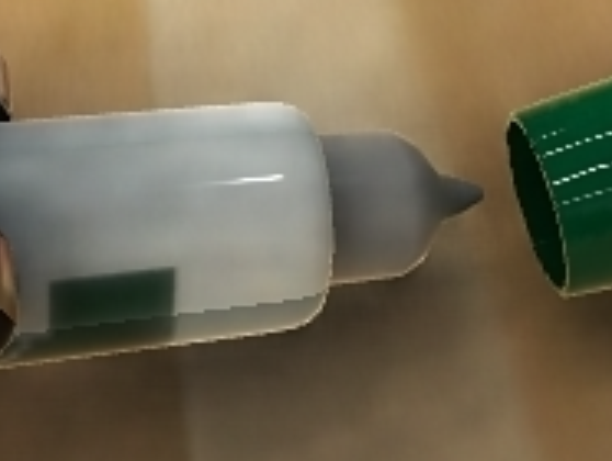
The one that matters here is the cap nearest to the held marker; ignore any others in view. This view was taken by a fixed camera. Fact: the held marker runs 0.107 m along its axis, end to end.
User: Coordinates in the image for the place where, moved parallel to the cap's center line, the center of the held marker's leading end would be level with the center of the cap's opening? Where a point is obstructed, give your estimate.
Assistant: [518, 182]

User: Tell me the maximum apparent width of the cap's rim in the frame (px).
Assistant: 174 px

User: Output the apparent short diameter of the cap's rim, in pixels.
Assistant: 33 px

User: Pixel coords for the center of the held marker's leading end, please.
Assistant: [481, 193]

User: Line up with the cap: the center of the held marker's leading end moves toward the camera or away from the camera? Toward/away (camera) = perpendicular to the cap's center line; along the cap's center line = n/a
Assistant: toward

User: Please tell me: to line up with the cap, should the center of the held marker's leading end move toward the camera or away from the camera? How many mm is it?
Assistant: toward, 4 mm

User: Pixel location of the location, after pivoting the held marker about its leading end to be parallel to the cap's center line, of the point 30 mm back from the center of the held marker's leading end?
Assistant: [125, 295]

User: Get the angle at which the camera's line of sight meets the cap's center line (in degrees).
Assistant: 79 degrees

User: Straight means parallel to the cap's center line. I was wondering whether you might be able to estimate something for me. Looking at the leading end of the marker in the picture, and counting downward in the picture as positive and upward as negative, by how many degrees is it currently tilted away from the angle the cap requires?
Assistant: +9°

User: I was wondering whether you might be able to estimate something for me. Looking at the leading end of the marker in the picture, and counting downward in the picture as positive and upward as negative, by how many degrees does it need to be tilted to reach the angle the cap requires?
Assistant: -9°

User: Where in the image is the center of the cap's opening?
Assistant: [535, 204]

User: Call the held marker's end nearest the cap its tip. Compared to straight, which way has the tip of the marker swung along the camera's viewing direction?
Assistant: Away from the camera

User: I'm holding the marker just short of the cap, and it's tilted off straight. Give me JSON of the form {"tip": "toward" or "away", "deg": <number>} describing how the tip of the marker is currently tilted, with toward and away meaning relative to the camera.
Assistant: {"tip": "away", "deg": 12}

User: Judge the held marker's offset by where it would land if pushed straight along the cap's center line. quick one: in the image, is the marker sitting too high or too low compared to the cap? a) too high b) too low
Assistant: a

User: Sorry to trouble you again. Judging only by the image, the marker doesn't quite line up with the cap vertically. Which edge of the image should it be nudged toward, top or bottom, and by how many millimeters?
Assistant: Bottom, 2 mm
